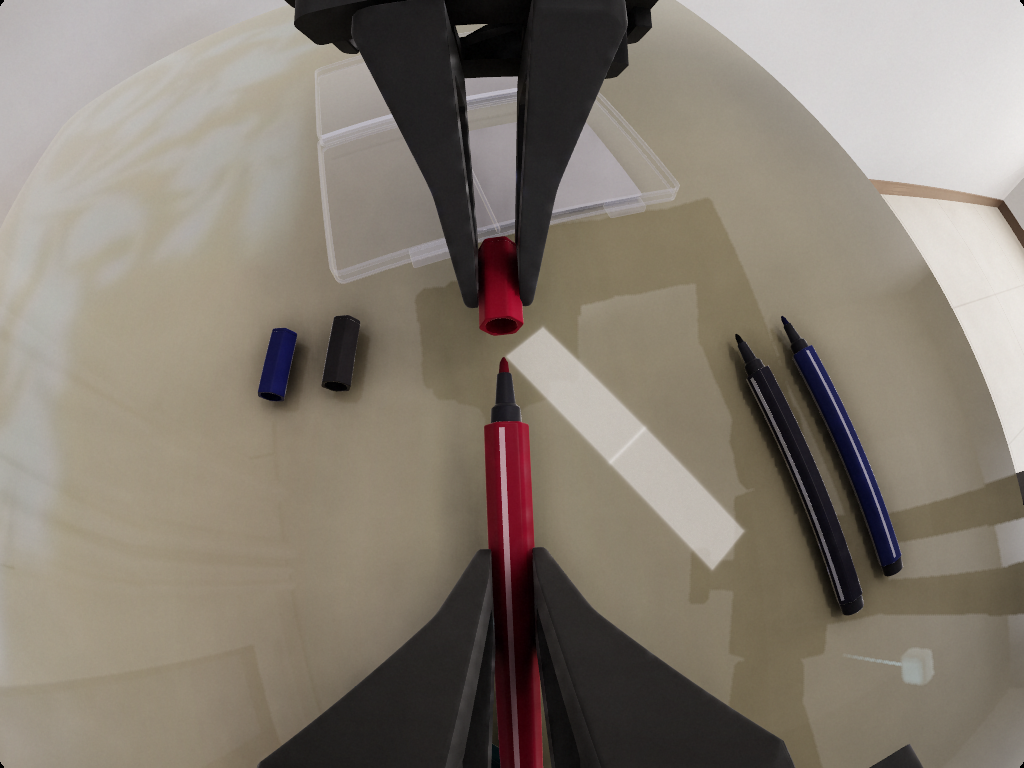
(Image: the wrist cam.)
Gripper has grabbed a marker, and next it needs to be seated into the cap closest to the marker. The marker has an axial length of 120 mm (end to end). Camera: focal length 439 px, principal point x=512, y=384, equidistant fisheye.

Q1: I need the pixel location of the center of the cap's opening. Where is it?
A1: x=501, y=326
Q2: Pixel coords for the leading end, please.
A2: x=503, y=357
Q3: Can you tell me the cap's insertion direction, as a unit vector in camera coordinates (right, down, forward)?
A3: [-0.05, -0.93, 0.35]
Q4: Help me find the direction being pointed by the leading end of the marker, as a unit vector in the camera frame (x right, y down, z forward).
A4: [-0.04, -0.96, 0.26]
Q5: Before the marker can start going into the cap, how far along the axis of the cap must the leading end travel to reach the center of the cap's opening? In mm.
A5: 7.6 mm
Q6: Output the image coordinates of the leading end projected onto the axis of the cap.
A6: x=502, y=353
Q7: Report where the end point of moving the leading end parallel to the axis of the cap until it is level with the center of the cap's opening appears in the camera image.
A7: x=502, y=330
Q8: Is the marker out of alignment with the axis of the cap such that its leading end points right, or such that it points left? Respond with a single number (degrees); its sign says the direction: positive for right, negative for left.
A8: 0
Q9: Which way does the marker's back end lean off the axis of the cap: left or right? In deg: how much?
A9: 0°
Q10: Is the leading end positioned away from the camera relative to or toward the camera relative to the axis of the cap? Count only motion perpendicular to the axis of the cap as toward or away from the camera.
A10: Away
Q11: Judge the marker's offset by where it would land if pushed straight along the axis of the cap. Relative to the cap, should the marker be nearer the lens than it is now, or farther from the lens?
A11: Nearer
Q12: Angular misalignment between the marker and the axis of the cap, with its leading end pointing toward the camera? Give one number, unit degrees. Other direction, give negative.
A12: 6
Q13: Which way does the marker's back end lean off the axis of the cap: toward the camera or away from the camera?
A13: Away
